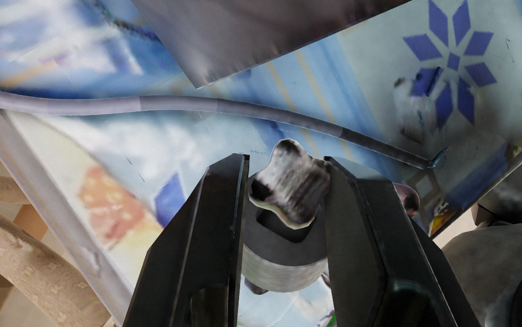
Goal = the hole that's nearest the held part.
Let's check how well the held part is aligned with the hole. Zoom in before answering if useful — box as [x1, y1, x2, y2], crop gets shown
[150, 80, 360, 290]
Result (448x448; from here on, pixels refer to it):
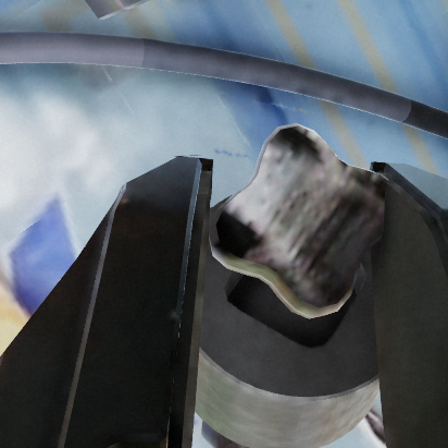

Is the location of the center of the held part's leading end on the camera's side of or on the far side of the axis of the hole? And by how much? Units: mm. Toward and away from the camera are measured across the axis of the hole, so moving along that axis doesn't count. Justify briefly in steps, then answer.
Leading end at (297, 229), hole at (296, 281)
Gap along the axis ≈ 29.0 mm
Pushed straight in, it lands at (271, 331)
Its miss has a component of 54.6 px towards the camera
Scale that way ≈ 5.52 px/mm
Offset = 54.6 / 5.52 = 9.9 mm
Answer: 9.9 mm to the camera's side

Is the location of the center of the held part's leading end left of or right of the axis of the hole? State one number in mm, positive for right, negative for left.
-1.8

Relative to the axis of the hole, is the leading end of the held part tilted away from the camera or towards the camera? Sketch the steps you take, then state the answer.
If it were straight, the held part would be seen about 34° from end-on
It's seen about 10° from end-on
Its rear end leans 34 - 10 = 24° towards the camera, so its leading end points away from the camera
Answer: Away

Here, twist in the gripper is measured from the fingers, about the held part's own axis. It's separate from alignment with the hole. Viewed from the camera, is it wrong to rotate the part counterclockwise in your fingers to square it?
No

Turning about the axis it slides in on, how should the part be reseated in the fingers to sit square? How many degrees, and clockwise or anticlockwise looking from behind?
31 degrees anticlockwise

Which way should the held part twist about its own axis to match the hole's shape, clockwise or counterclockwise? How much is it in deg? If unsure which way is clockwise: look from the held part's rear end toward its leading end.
1° counterclockwise

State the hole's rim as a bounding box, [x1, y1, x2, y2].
[215, 213, 373, 357]

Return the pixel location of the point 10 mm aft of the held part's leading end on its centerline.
(306, 217)

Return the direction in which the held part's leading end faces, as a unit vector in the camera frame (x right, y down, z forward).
[-0.03, 0.20, 0.98]

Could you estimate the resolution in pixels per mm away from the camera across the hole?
5.3

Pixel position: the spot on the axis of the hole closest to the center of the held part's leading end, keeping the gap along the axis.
(326, 175)

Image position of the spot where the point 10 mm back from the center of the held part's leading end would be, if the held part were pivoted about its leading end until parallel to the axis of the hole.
(309, 184)
